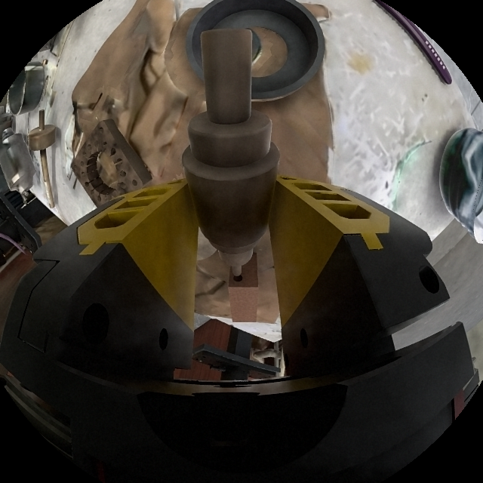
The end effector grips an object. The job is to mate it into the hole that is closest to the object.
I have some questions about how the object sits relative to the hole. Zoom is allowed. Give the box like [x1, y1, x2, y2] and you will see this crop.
[190, 200, 290, 300]
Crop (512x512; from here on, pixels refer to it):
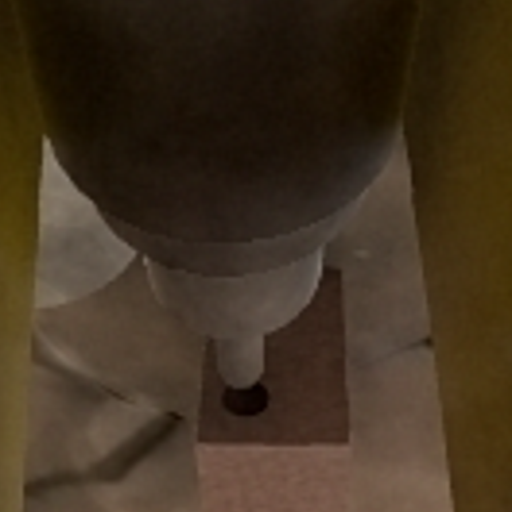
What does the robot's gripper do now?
Swing the object's back end 20° farther from the camera, pivoting on its leading end. Move the object 2 mm closer to the camera. Then guide it straight in.
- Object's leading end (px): (240, 368)
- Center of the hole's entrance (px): (245, 398)
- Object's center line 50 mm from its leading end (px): (230, 183)
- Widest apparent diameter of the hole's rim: 49 px
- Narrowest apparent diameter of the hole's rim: 36 px
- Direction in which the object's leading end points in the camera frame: [0.00, 0.55, 0.84]
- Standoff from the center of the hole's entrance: 5 mm
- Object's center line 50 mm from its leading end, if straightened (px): (225, 84)
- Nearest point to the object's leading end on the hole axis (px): (244, 375)
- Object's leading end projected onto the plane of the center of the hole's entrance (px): (242, 391)
